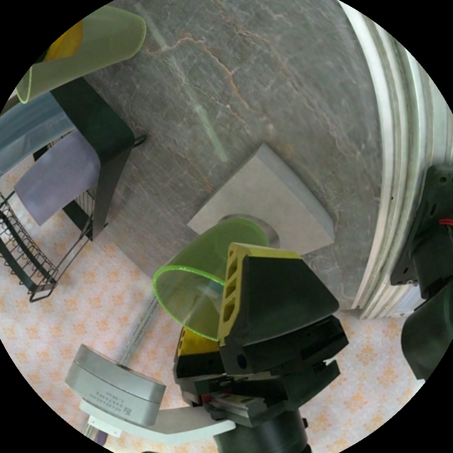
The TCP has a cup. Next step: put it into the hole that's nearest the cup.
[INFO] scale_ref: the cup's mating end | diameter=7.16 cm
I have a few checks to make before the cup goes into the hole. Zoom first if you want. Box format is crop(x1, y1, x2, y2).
crop(140, 160, 320, 340)
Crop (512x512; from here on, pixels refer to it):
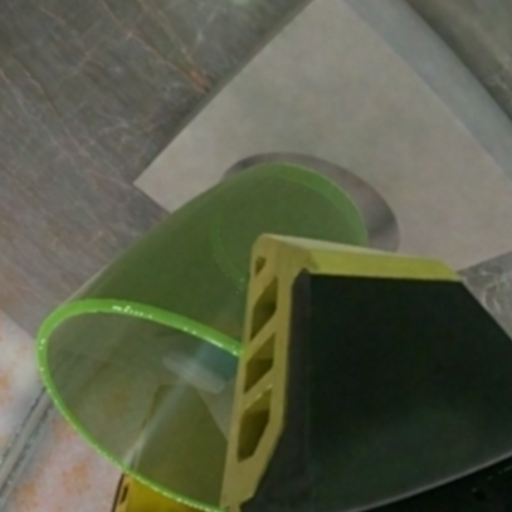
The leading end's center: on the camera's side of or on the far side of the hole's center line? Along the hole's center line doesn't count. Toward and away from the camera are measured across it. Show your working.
Leading end at x=287, y=237, hole at x=304, y=226
Gap along the axis ≈ 9.1 mm
Pushed straight in, it lands at x=294, y=219
Its miss has a component of 2.4 px towards the camera
Scale that way ≈ 1.6 px/mm
Offset = 2.4 / 1.6 = 1.5 mm
Answer: Camera's side
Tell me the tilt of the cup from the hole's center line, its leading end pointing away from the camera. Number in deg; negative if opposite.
17
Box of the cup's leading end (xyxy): [211, 161, 368, 301]
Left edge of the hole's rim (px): x=216, y=190
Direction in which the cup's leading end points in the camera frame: [0.35, -0.45, 0.82]
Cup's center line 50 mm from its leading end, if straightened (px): x=237, y=354
